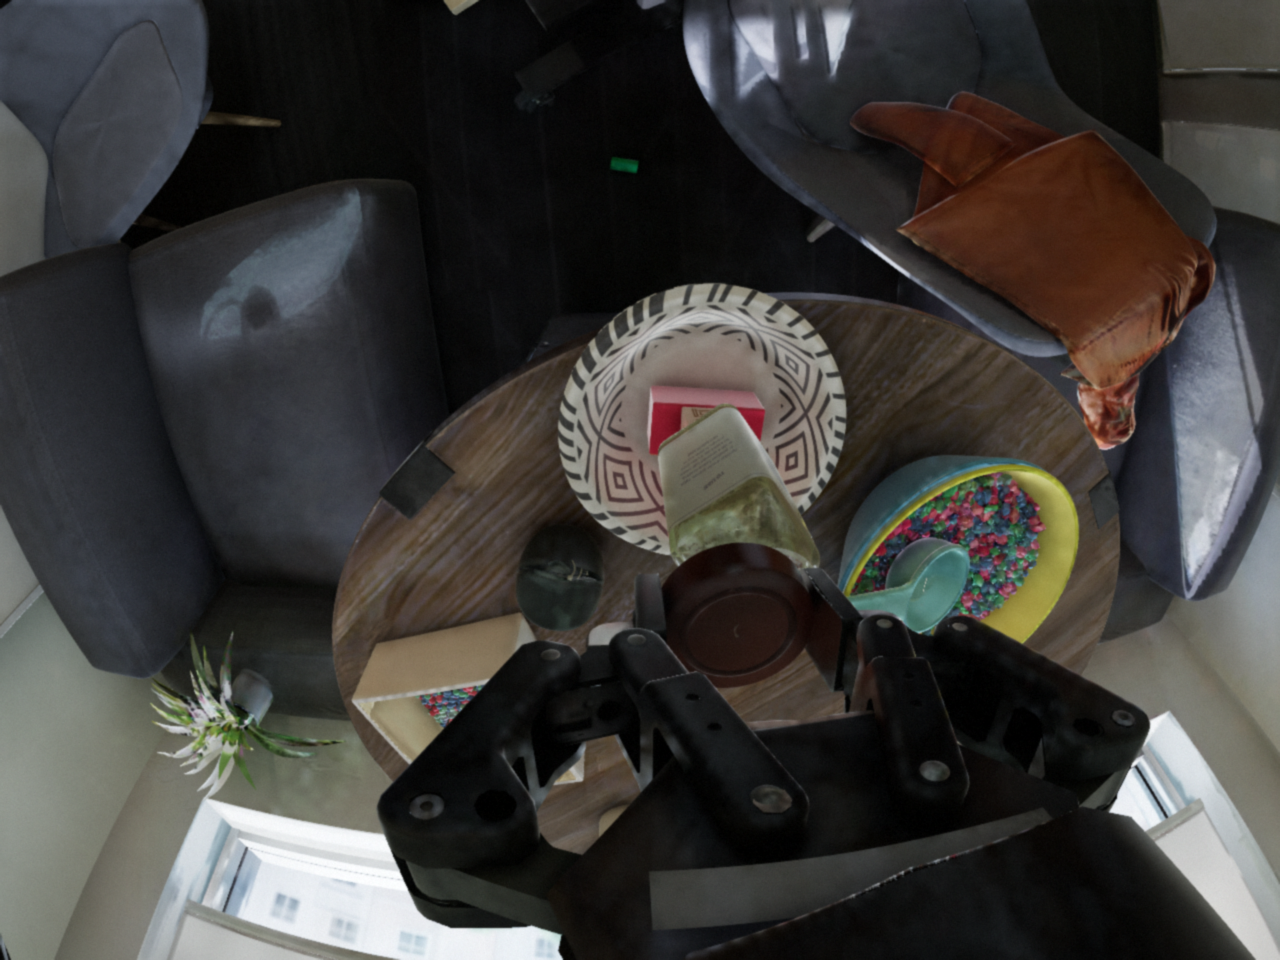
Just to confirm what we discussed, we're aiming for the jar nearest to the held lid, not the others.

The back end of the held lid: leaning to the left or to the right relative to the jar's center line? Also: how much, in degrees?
1° right
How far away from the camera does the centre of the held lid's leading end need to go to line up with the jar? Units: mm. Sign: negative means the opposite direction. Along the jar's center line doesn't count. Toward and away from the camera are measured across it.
9
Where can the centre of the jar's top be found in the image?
(760, 597)
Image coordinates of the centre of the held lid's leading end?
(731, 606)
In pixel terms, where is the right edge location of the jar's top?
(818, 579)
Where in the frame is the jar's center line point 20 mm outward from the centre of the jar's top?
(773, 640)
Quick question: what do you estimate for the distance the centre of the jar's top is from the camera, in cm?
18.2 cm
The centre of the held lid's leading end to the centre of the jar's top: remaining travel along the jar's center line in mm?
11 mm
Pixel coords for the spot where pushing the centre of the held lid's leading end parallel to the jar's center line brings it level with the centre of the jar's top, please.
(725, 583)
